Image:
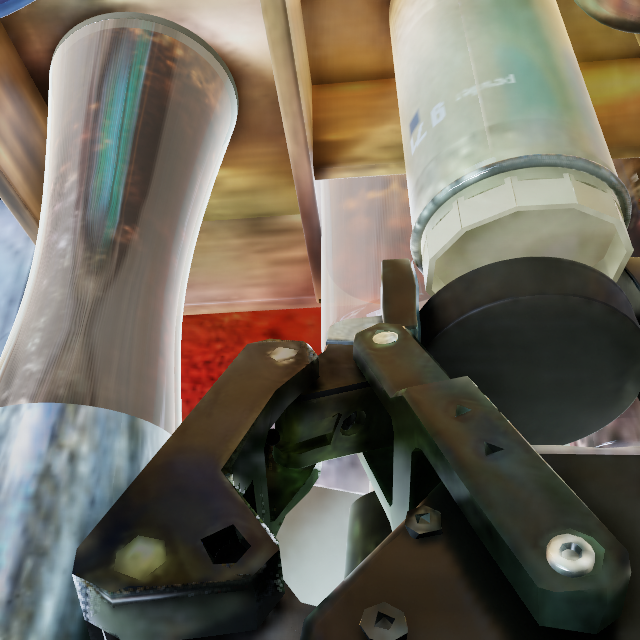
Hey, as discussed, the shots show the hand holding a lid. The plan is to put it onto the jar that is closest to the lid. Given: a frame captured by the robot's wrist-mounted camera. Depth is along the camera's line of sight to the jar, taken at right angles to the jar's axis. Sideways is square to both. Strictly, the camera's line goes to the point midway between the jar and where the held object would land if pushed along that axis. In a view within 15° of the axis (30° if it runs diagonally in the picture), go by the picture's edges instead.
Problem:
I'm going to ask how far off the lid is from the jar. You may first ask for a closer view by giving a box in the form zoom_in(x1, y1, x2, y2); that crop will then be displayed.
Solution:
zoom_in(250, 80, 640, 470)
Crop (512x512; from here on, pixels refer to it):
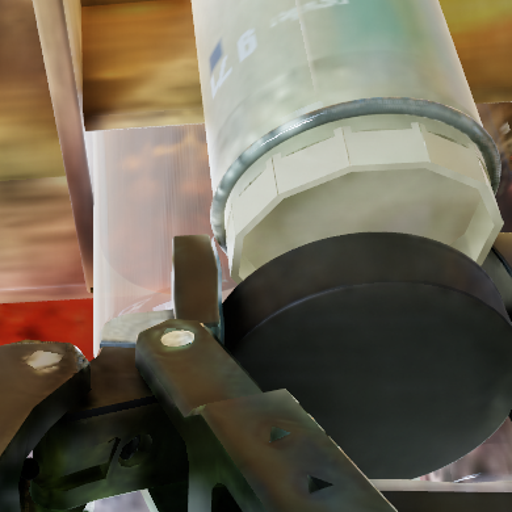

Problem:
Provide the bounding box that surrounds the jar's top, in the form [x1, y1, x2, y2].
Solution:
[231, 163, 501, 320]

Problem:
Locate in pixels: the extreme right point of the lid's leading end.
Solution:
(504, 315)

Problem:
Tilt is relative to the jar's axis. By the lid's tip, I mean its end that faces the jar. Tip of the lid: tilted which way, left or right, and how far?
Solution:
2° to the left

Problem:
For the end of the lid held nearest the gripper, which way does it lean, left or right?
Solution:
right

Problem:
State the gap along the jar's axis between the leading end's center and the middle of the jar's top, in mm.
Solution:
11 mm

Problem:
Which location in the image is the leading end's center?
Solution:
(350, 347)

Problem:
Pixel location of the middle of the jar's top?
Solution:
(361, 251)

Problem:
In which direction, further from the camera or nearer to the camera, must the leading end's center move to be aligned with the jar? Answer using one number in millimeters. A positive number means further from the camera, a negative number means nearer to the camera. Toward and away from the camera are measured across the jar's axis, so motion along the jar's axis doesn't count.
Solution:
-12

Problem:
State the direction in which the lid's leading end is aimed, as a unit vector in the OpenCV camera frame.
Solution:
[0.04, -0.67, 0.74]

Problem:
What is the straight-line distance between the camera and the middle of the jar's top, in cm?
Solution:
15.4 cm

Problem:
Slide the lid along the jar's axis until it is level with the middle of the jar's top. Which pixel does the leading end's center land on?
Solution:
(340, 294)

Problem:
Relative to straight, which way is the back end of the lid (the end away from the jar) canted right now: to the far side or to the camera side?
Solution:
Camera side
